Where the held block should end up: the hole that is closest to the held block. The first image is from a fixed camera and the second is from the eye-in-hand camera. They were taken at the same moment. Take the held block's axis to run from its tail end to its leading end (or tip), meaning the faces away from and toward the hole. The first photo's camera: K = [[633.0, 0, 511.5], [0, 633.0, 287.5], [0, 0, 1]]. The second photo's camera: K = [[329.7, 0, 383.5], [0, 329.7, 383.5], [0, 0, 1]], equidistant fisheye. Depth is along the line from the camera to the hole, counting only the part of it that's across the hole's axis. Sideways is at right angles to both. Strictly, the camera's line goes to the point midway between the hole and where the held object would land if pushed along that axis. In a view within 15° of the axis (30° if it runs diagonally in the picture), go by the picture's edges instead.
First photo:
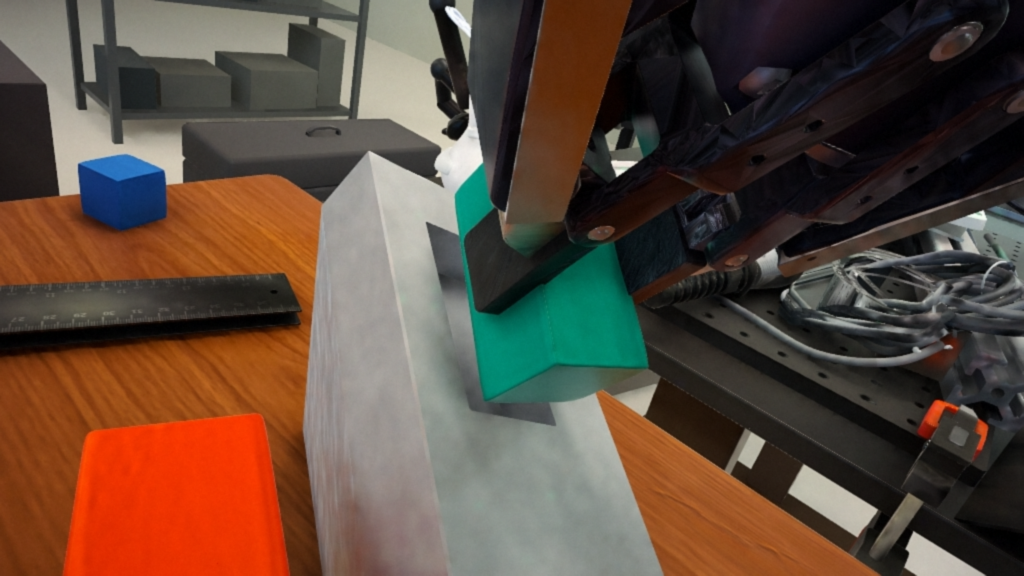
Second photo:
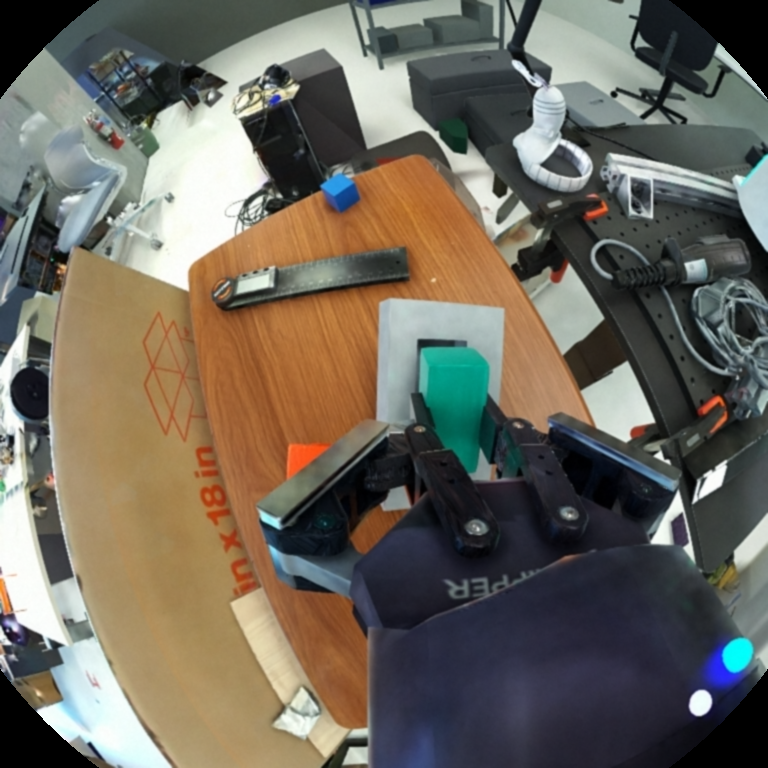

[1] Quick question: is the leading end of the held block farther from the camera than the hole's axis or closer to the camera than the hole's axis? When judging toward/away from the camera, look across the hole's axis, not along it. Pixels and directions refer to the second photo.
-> Closer
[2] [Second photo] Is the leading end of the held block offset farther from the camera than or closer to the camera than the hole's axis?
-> Closer
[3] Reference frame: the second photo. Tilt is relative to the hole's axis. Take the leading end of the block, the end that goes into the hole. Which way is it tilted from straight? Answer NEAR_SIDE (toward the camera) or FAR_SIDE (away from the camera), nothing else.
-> FAR_SIDE
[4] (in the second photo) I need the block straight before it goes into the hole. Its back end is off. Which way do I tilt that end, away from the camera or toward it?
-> Away from the camera.
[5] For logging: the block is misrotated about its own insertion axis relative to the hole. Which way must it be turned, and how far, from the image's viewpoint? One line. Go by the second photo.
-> clockwise 4 degrees
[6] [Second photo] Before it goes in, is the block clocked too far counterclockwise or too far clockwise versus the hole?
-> counterclockwise
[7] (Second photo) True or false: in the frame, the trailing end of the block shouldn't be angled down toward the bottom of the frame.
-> True
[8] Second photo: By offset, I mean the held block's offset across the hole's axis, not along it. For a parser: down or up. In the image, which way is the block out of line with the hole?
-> down
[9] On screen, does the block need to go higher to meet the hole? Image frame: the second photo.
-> Yes
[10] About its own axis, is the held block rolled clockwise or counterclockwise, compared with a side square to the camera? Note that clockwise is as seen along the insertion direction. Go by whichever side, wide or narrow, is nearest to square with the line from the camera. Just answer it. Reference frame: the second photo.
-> Clockwise
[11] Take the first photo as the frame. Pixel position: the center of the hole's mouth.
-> (487, 319)
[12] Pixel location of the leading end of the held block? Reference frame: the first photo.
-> (511, 295)
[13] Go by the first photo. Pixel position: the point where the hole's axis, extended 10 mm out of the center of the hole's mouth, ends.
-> (511, 299)
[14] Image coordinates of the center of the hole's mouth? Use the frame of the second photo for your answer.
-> (440, 393)
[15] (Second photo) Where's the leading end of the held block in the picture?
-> (444, 399)
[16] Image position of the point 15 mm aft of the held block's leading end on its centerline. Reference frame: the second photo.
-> (449, 411)
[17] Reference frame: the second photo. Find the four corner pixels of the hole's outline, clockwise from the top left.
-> (416, 338), (467, 340), (460, 442), (411, 446)
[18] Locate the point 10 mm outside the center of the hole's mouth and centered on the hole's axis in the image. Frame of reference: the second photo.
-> (447, 396)
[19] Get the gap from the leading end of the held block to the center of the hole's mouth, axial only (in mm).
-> 12
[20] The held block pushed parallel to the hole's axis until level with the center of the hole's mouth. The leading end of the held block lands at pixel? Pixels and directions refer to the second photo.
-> (435, 395)
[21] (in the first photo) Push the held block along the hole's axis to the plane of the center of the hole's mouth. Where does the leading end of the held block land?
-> (481, 320)
